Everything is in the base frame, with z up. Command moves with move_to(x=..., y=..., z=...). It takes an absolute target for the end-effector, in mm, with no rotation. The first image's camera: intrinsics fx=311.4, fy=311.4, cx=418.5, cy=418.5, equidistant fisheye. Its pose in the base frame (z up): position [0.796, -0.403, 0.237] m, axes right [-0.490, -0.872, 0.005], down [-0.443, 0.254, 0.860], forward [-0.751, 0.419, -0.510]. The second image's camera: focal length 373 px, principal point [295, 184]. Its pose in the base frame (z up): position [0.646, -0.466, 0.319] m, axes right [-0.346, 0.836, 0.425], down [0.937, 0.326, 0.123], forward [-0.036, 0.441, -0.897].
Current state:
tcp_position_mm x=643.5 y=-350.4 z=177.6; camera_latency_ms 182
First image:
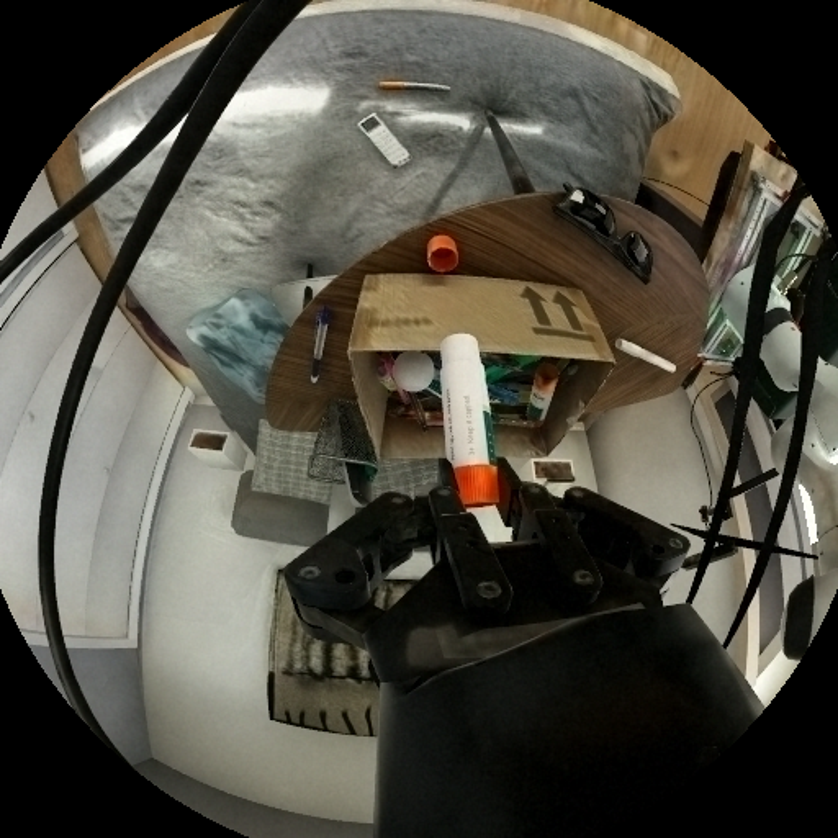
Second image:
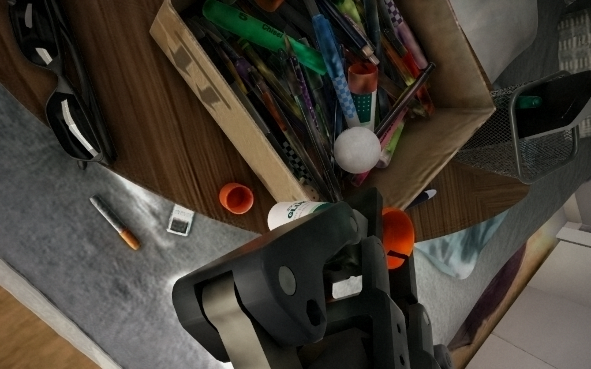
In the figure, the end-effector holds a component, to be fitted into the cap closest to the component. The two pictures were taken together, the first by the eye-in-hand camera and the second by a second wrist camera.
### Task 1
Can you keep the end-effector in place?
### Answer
move_to(x=643.5, y=-350.4, z=177.6)
